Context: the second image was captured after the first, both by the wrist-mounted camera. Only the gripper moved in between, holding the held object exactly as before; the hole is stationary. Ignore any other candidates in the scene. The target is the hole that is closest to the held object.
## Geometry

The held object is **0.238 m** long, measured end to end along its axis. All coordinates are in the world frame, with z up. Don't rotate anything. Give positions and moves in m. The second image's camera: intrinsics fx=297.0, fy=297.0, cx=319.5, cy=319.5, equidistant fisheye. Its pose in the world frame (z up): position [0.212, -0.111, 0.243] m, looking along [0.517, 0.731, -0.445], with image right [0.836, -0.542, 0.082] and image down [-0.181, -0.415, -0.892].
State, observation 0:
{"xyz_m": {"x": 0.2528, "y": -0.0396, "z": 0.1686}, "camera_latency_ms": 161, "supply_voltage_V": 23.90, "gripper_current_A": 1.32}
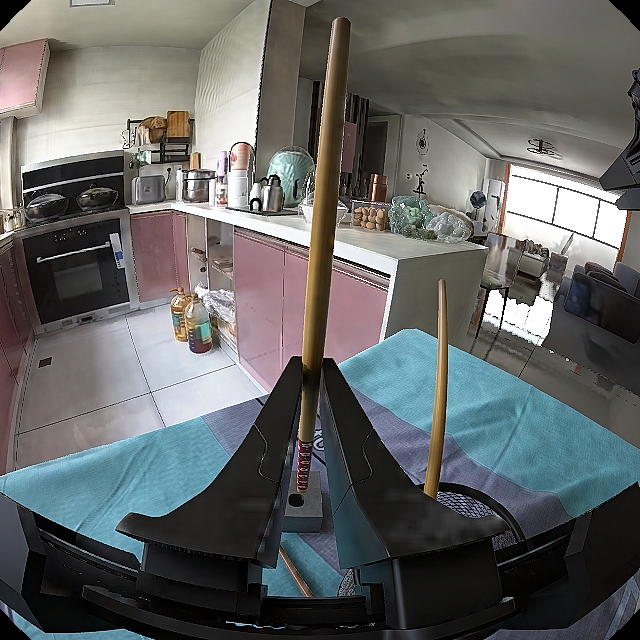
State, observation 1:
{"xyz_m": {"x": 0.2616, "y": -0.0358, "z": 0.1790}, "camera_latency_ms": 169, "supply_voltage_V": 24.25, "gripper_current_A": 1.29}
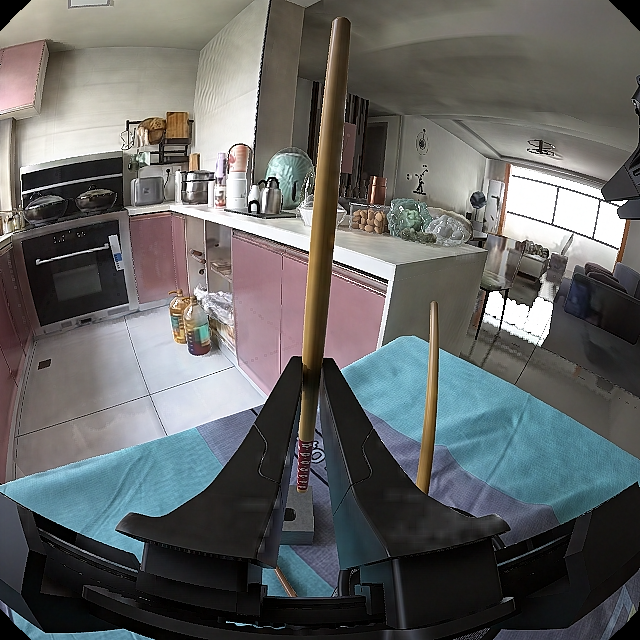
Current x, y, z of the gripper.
{"x": 0.2616, "y": -0.0358, "z": 0.1790}
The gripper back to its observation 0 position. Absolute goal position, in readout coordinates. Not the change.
{"x": 0.2528, "y": -0.0396, "z": 0.1686}
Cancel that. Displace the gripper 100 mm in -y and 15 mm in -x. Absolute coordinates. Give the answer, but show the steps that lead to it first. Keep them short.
Now at {"x": 0.2616, "y": -0.0358, "z": 0.1790}
Move by {"x": -0.0150, "y": -0.1000, "z": 0.0000}
x: 0.2616 - 0.0150 = 0.2466
y: -0.0358 - 0.1000 = -0.1358
z: 0.1790 + 0.0000 = 0.1790
Answer: {"x": 0.2466, "y": -0.1358, "z": 0.1790}
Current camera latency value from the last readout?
169 ms
